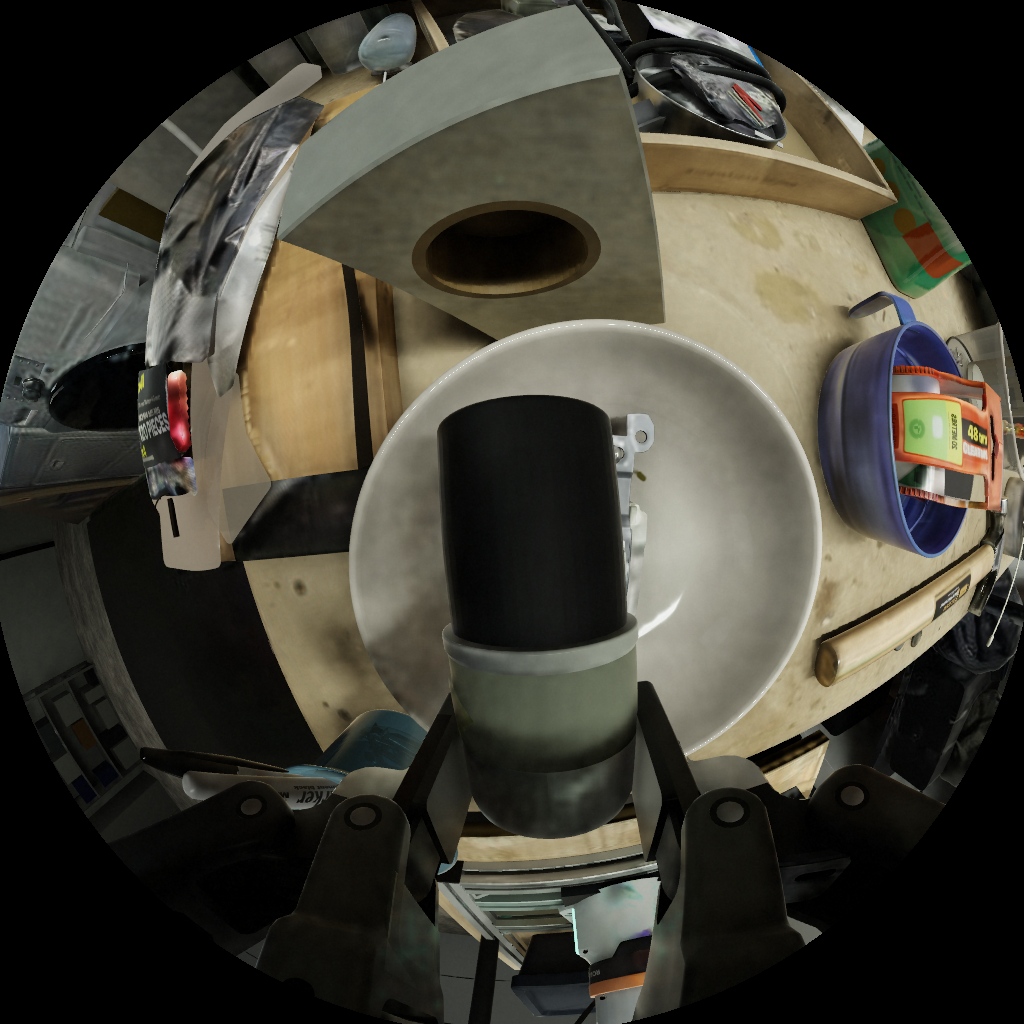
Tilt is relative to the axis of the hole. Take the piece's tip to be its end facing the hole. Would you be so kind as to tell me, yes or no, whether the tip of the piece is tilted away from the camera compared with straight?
Yes
